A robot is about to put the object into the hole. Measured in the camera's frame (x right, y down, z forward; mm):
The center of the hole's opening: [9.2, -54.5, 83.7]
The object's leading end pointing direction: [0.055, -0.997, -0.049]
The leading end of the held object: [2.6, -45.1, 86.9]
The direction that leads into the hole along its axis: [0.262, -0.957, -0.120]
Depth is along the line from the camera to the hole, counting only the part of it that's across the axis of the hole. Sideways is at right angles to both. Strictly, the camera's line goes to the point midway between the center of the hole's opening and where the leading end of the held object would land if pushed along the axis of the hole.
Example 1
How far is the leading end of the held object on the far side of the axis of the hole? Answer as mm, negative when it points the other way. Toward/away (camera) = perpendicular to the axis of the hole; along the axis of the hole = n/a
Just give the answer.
2
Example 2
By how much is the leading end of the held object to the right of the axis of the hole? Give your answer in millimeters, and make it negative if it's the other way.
-4
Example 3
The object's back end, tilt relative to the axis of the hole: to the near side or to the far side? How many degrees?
near side, 5.0 deg
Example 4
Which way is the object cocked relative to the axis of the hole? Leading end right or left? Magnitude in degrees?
left, 11.8 deg
